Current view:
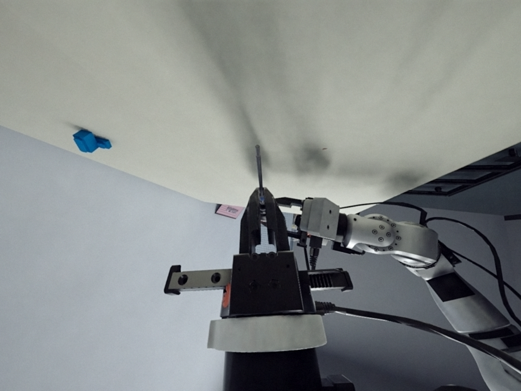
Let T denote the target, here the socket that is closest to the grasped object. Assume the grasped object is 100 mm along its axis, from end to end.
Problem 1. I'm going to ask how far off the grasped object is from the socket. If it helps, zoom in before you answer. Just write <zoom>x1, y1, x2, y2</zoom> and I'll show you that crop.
<zoom>190, 150, 290, 250</zoom>
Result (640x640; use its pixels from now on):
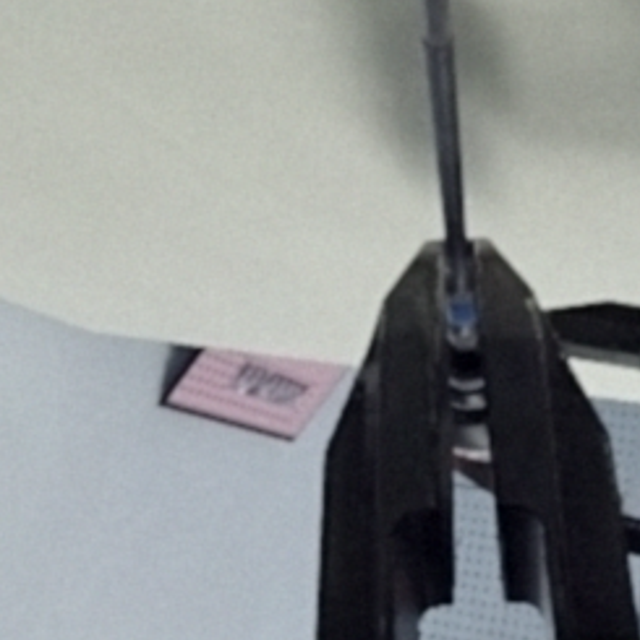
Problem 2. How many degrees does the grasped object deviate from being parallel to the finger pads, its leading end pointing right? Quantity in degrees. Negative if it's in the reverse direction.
-1
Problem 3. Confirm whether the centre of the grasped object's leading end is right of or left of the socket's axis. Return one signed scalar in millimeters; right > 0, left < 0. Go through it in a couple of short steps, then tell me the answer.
Leading end at (464,332), socket at (466,356)
Gap along the axis ≈ 2.7 mm
Pushed straight in, it lands at (464,334)
Its miss has a component of 1.9 px left
Scale that way ≈ 5.24 px/mm
Offset = 1.9 / 5.24 = 0.4 mm
=> -0.4
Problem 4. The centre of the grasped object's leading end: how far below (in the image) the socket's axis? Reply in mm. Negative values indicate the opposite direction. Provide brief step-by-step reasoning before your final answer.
Leading end at (464,332), socket at (466,356)
Gap along the axis ≈ 2.7 mm
Pushed straight in, it lands at (464,334)
Its miss has a component of 22.0 px up in the image
Scale that way ≈ 5.19 px/mm
Offset = 22.0 / 5.19 = 4.2 mm
=> -4.2
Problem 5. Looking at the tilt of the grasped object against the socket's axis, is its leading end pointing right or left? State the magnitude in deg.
Right, 1°
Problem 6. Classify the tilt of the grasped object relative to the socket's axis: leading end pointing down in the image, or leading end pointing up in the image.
Down
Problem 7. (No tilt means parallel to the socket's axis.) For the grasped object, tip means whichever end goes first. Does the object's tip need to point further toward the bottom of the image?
No
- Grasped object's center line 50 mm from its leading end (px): (453,210)
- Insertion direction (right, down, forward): [0.03, 0.18, 0.98]
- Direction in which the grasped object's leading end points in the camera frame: [0.04, 0.39, 0.92]
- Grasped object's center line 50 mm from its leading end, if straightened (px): (457,284)
